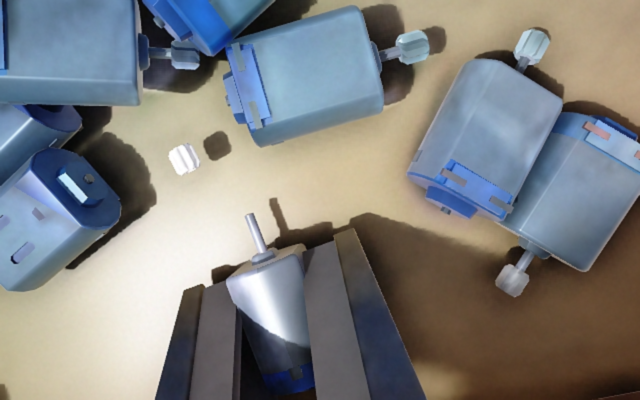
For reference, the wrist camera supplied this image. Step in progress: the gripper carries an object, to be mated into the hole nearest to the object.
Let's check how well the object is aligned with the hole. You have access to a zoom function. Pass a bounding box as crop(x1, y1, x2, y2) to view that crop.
crop(150, 130, 410, 390)
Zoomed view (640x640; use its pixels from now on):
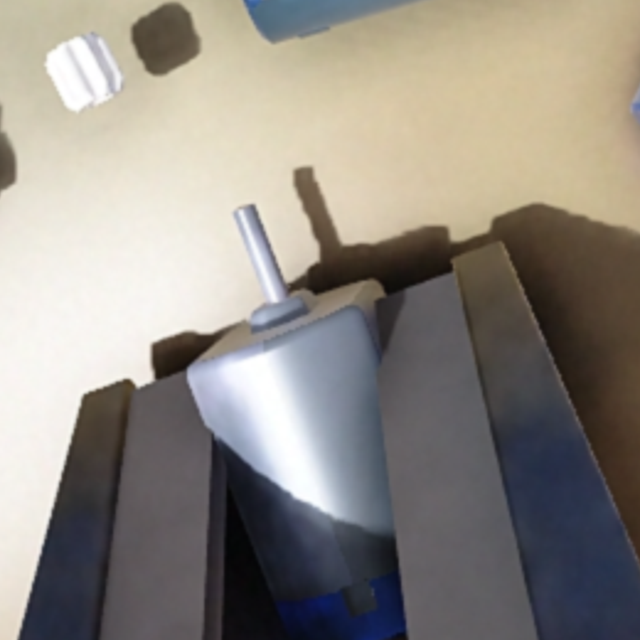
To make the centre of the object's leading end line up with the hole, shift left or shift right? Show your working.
Leading end at (242, 205), hole at (100, 100)
Gap along the axis ≈ 12.6 mm
Pushed straight in, it lands at (170, 66)
Its miss has a component of 78.1 px right
Scale that way ≈ 12.68 px/mm
Offset = 78.1 / 12.68 = 6.2 mm
Final answer: left
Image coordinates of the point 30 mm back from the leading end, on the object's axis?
(375, 548)
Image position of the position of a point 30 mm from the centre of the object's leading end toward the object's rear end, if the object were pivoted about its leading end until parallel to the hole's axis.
(412, 532)
